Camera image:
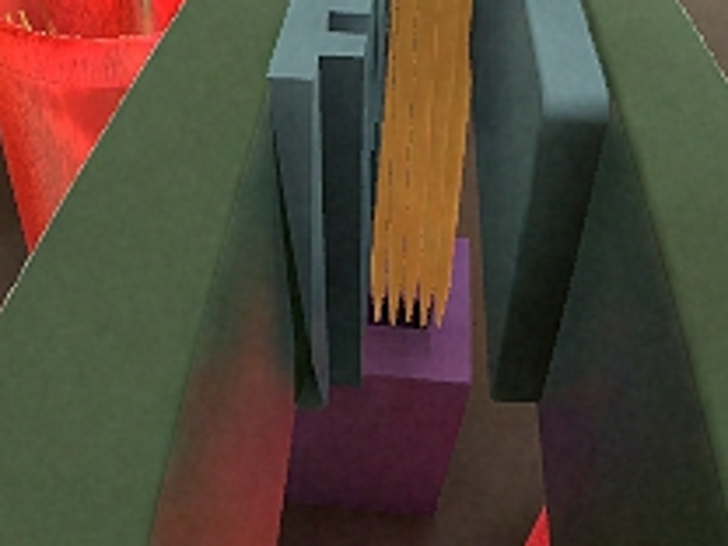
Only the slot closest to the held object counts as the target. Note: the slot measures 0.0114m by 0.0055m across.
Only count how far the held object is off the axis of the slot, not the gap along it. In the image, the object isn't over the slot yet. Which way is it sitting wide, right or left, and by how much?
Right, 2.3 mm

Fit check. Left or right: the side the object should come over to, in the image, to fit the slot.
Left

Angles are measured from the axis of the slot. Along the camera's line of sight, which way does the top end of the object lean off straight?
Toward the camera

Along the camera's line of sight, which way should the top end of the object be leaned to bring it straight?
Away from the camera

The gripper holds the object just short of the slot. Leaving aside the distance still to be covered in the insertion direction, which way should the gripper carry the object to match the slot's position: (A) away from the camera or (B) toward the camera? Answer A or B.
A

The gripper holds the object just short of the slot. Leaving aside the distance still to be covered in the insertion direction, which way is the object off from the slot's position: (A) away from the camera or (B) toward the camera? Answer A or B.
B

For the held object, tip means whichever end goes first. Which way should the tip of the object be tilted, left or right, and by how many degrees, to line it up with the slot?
Left, 4 degrees

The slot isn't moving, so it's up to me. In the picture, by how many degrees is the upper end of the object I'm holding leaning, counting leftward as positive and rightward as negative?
4°
